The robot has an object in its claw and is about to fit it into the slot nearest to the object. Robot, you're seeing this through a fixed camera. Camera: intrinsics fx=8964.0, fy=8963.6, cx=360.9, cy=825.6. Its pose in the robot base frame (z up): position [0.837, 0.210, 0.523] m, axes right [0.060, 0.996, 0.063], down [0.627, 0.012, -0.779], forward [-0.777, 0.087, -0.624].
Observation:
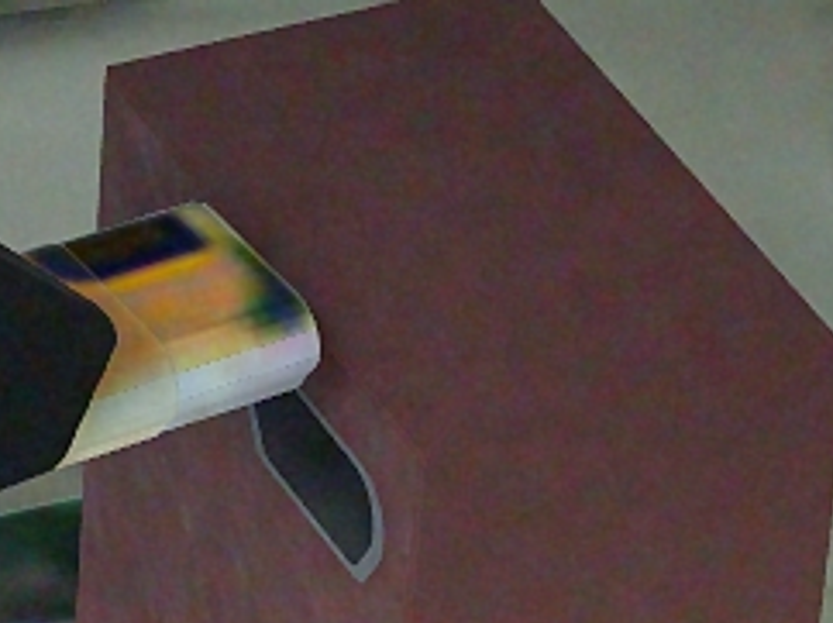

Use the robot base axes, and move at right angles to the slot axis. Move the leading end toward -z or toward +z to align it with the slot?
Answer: -z
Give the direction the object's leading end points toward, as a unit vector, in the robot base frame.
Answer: [-0.47, 0.88, 0.01]
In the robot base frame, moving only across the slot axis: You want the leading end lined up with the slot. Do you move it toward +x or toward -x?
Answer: +x
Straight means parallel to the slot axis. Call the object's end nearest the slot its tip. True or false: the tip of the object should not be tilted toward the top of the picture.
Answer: True
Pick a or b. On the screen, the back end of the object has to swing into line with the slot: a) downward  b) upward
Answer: b
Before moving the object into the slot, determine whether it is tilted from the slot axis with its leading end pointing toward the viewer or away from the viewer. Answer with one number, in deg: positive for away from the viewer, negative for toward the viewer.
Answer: 4
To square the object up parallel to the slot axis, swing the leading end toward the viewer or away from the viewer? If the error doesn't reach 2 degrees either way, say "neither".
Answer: toward
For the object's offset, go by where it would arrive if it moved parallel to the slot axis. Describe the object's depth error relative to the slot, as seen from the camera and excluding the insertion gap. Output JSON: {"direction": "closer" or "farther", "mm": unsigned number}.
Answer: {"direction": "closer", "mm": 3.8}
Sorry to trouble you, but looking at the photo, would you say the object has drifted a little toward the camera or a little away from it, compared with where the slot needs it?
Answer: toward
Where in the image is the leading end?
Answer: [256, 292]
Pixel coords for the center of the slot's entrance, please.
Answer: [312, 464]
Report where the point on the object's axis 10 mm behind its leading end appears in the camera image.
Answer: [156, 324]
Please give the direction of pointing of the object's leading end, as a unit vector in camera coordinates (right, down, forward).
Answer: [0.85, -0.30, 0.44]
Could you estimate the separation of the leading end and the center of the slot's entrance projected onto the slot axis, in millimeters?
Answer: 2.9
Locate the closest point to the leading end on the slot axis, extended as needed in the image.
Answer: [281, 471]
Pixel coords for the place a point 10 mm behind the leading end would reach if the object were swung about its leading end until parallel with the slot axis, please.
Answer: [150, 317]
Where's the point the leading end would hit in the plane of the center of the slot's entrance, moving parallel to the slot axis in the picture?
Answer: [287, 285]
